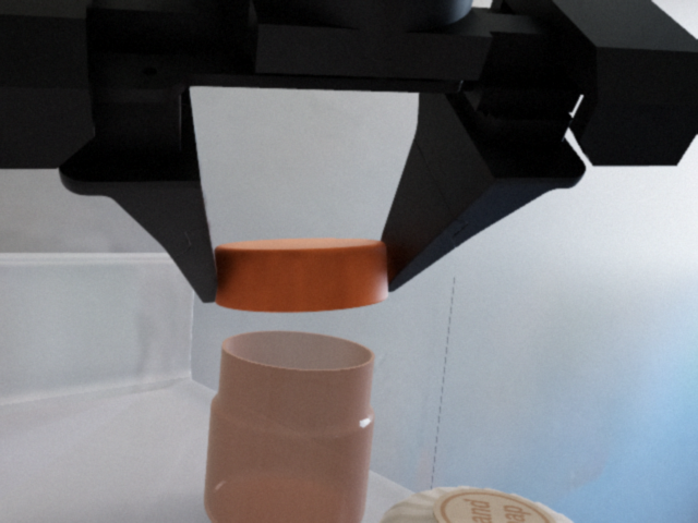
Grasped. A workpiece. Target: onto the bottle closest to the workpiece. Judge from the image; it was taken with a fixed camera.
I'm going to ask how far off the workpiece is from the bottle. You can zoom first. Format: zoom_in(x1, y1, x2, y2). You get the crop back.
zoom_in(130, 150, 410, 430)
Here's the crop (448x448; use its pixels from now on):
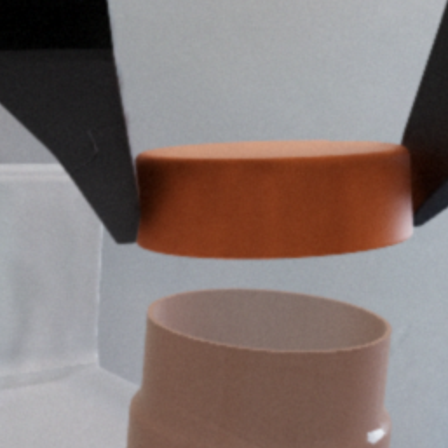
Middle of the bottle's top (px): [270, 317]
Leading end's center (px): [275, 236]
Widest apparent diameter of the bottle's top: 244 px
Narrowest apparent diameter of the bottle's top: 61 px
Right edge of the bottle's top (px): [392, 327]
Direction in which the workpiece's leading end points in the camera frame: [0.02, 1.00, 0.09]
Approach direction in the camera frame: [-0.10, 0.99, 0.11]
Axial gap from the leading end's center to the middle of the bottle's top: 15.1 mm
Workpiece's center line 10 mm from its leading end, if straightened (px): [279, 187]
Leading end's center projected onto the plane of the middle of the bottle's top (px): [269, 308]
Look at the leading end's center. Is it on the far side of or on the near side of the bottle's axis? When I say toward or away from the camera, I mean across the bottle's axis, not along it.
Far side
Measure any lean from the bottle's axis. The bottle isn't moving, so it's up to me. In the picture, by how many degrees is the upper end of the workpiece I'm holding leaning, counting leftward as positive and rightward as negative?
6.7°
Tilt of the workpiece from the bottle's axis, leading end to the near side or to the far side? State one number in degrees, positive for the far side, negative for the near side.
-1.4
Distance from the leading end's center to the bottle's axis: 7.3 mm
